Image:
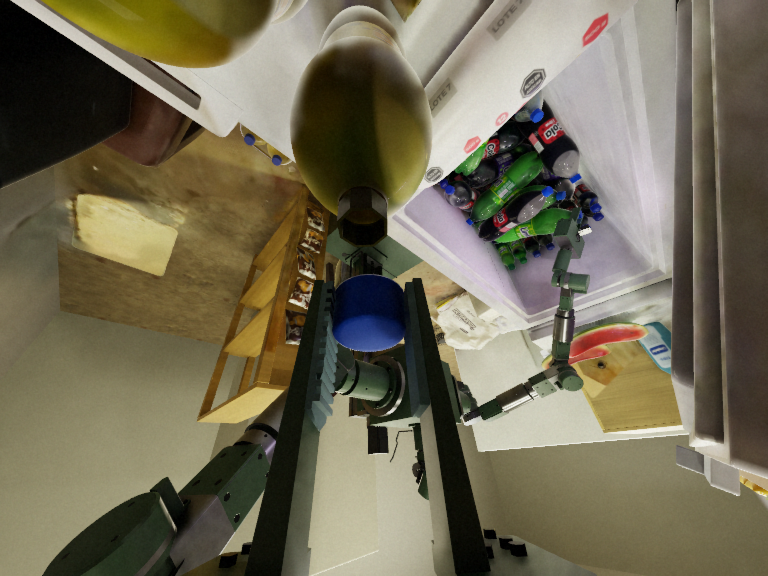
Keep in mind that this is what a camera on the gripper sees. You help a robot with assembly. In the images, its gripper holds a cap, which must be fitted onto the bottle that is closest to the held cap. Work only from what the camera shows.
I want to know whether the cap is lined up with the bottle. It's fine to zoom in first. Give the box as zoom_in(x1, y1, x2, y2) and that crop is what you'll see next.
zoom_in(260, 160, 480, 380)
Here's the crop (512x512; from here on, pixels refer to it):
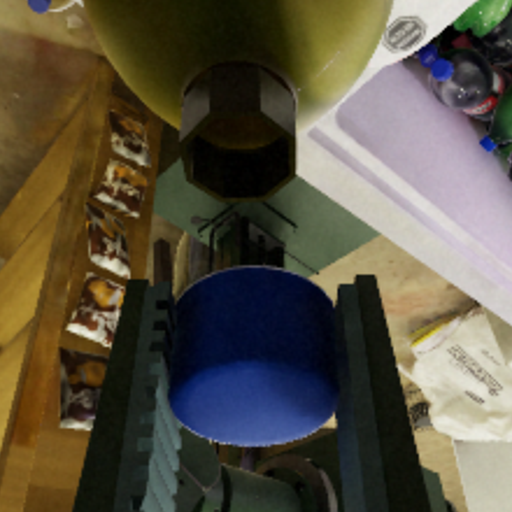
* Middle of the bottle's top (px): [238, 160]
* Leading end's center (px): [254, 324]
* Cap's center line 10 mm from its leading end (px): [254, 367]
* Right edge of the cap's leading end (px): [336, 324]
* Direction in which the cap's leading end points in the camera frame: [-0.04, -0.73, 0.68]
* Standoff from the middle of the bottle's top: 32 mm
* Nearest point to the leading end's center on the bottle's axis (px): [238, 282]
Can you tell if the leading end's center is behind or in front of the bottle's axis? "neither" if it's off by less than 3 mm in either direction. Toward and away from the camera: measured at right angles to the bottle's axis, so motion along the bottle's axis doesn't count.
Behind
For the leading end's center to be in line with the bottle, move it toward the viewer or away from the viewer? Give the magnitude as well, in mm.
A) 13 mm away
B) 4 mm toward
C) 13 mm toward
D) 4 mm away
C
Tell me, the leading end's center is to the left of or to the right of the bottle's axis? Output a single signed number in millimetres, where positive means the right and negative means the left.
3
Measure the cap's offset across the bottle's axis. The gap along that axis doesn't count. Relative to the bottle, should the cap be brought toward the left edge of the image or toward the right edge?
It should be brought toward the left edge.
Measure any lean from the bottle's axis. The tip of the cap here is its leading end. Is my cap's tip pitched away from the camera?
Yes.
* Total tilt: 7°
